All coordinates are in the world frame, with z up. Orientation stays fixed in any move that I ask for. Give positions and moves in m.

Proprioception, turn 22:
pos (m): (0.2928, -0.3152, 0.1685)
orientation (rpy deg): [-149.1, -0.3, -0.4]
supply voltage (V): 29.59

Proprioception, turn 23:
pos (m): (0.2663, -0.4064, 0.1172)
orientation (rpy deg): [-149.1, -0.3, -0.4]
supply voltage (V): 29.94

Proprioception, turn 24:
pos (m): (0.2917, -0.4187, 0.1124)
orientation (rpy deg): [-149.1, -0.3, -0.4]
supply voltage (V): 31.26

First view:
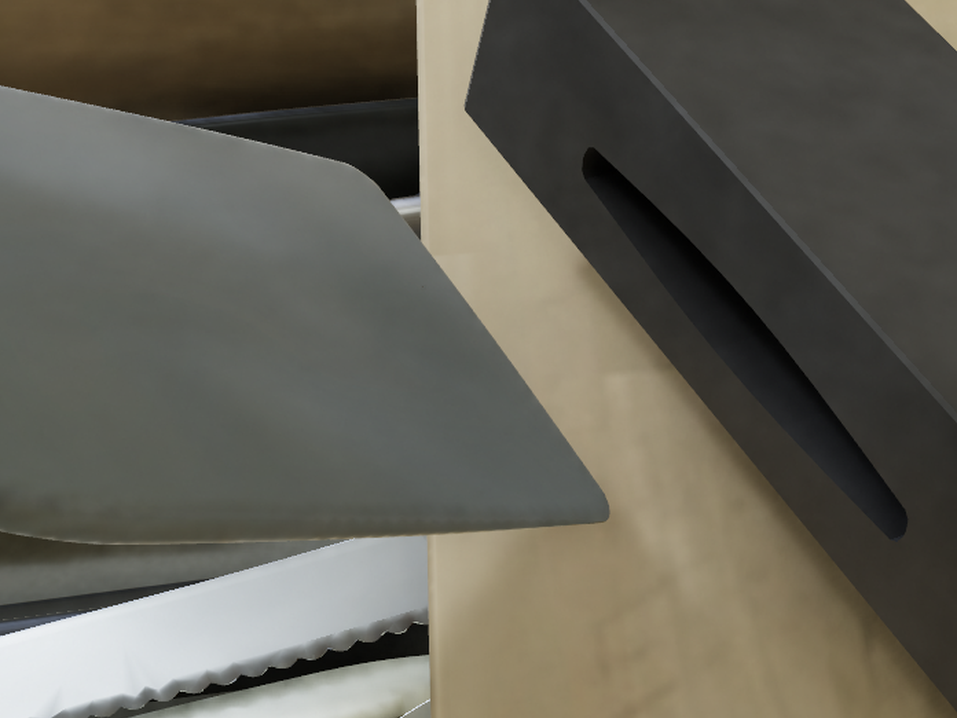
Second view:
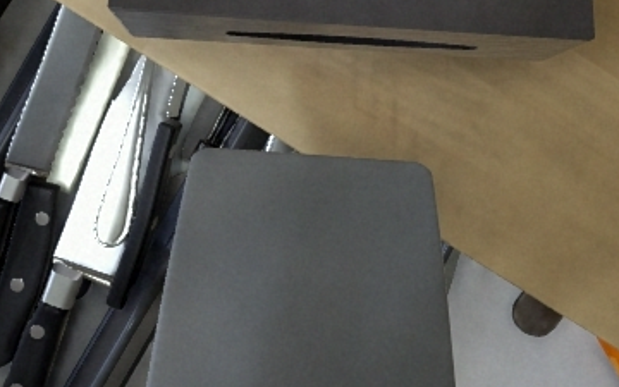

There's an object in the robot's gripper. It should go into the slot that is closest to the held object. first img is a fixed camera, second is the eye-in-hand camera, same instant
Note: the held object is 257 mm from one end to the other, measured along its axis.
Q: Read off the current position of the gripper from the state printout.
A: (0.2917, -0.4187, 0.1124)
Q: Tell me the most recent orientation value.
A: [-149.1, -0.3, -0.4]
